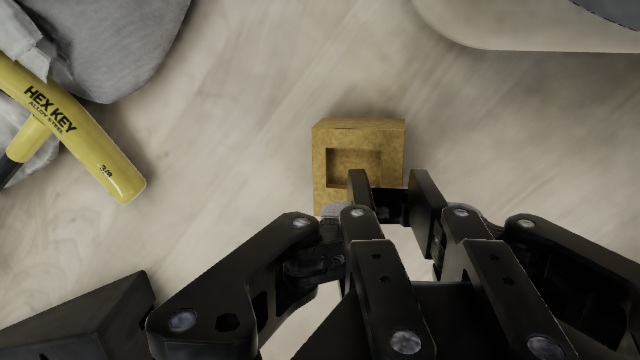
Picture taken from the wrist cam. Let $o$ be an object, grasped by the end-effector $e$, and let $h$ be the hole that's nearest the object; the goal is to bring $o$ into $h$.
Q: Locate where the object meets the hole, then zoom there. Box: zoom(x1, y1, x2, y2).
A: zoom(290, 70, 490, 270)
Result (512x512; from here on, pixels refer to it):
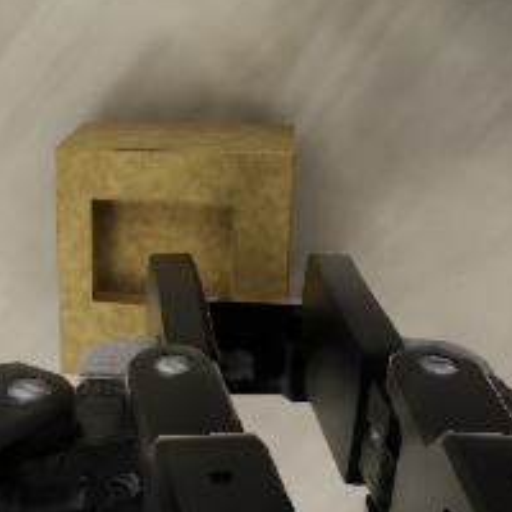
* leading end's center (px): (237, 346)
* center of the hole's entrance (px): (161, 253)
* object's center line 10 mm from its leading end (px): (247, 357)
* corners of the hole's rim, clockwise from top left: (90, 198), (234, 202), (231, 309), (92, 302)
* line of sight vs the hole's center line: 18 degrees
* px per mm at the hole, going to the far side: 5.1
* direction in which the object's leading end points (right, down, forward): [-0.02, -0.12, 0.99]
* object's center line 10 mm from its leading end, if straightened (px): (234, 368)
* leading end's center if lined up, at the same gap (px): (151, 277)
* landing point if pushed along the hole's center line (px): (241, 318)
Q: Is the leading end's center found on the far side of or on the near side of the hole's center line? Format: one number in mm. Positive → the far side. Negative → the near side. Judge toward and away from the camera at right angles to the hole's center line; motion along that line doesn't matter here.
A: 8.4
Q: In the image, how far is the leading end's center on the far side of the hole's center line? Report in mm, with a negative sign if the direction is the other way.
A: 8.4
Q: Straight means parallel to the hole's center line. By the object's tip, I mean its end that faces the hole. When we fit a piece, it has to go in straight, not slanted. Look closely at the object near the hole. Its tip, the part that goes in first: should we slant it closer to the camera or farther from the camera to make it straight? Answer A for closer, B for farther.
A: A
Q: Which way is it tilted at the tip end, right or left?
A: left
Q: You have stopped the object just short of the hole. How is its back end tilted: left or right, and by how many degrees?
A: Right, 9°
